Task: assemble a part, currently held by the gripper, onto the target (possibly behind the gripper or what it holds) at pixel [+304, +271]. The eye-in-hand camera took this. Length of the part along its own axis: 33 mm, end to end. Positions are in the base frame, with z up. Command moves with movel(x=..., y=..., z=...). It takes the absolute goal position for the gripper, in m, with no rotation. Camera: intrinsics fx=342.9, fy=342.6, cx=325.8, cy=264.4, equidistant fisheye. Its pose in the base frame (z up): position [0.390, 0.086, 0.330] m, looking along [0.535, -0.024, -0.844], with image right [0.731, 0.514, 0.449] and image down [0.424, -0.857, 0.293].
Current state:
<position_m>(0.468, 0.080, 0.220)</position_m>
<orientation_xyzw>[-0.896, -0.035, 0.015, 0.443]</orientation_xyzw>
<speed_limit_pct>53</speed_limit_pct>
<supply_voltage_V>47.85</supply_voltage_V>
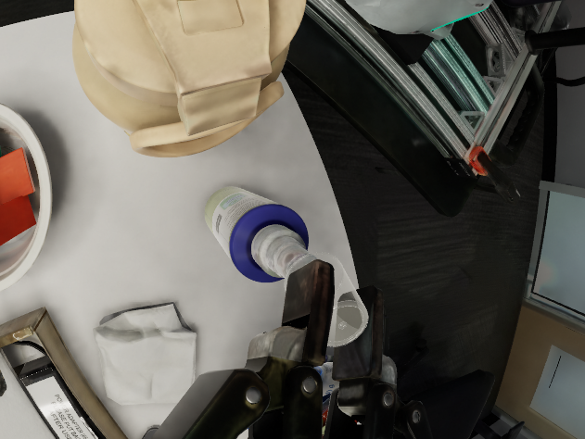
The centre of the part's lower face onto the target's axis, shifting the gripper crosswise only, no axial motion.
movel(x=0.470, y=0.080, z=0.220)
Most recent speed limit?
53%
